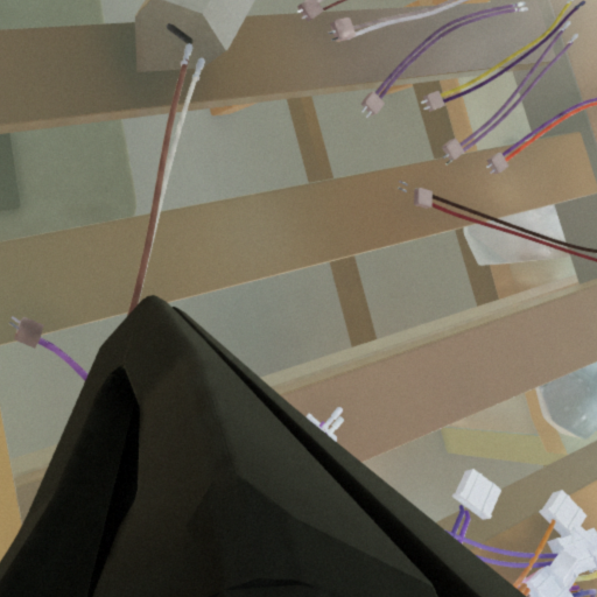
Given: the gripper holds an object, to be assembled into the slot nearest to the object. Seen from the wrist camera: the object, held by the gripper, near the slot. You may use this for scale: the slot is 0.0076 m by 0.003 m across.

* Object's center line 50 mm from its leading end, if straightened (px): [93, 229]
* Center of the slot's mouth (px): [179, 34]
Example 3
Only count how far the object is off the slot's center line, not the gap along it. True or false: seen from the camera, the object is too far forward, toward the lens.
True
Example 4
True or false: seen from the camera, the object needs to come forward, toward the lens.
False
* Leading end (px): [195, 52]
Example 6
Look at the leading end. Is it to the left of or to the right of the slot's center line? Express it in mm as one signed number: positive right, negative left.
5.5
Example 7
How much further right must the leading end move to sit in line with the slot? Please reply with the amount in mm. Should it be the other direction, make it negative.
-5.5
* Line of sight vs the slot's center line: 57°
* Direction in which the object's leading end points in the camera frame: [0.17, -0.73, 0.66]
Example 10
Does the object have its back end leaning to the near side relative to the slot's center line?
Yes
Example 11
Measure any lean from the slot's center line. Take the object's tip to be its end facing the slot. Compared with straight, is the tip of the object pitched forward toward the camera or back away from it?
The tip is pitched back away from the camera.
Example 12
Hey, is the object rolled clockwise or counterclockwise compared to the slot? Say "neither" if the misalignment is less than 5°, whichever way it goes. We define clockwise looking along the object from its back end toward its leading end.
Clockwise
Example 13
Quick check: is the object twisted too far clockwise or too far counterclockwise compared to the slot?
clockwise
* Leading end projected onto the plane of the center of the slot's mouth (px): [202, 40]
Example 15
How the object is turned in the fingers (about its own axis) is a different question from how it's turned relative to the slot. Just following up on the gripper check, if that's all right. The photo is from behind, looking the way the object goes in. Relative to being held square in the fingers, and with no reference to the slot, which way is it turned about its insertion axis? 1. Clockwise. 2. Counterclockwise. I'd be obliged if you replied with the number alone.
1
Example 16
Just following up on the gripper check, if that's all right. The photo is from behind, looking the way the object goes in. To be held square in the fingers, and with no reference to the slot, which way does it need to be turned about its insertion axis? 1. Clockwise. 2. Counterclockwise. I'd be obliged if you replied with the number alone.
2
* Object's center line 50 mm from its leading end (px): [151, 220]
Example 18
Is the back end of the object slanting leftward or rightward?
It slants rightward.
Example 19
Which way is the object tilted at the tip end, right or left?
Left
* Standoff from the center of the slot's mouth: 3.7 mm
